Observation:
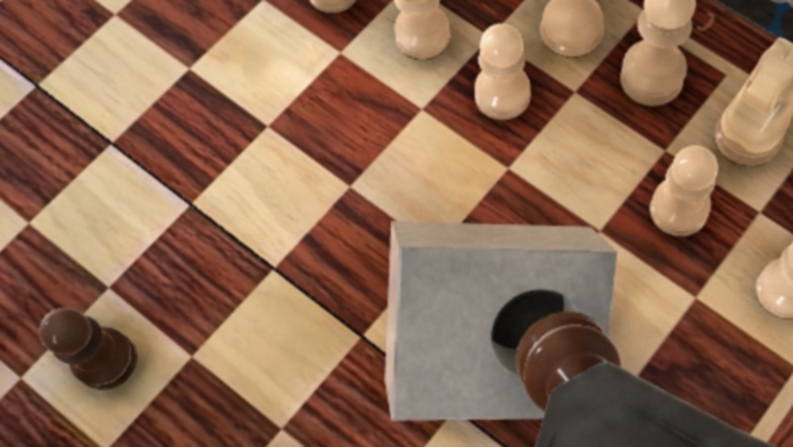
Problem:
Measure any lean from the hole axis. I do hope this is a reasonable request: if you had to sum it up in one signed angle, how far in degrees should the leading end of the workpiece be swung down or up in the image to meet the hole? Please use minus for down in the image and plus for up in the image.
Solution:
-5.6°

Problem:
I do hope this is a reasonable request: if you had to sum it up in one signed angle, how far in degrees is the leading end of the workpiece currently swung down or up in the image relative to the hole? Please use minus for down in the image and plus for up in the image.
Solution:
+5.6°

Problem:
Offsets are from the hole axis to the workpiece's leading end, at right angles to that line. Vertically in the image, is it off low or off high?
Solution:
High
